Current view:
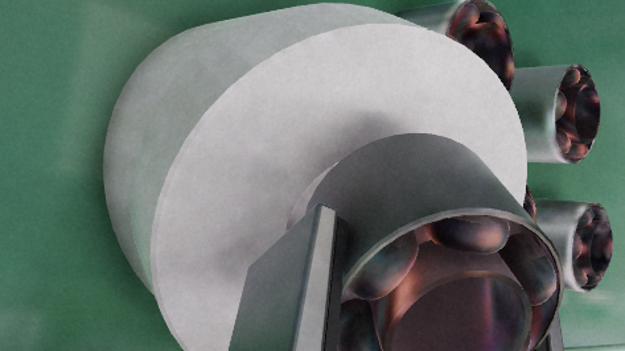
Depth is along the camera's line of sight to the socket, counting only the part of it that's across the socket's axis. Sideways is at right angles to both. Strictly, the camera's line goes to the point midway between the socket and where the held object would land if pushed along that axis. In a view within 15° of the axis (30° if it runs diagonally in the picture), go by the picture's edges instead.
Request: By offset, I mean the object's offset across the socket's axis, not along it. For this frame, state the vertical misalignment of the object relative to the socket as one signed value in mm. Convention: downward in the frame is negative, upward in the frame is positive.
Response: +7.1 mm

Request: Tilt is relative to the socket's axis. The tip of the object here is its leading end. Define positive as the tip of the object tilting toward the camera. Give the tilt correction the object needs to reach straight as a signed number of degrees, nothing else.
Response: 7

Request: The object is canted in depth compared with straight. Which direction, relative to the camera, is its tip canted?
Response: Away from the camera

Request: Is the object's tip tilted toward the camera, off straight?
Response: No.

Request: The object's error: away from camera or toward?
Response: Toward the camera.

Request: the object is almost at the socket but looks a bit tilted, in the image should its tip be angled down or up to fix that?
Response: its tip should be angled down.

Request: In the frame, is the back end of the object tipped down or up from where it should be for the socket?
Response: down

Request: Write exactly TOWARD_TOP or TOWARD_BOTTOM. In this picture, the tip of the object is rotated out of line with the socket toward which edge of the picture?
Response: TOWARD_TOP
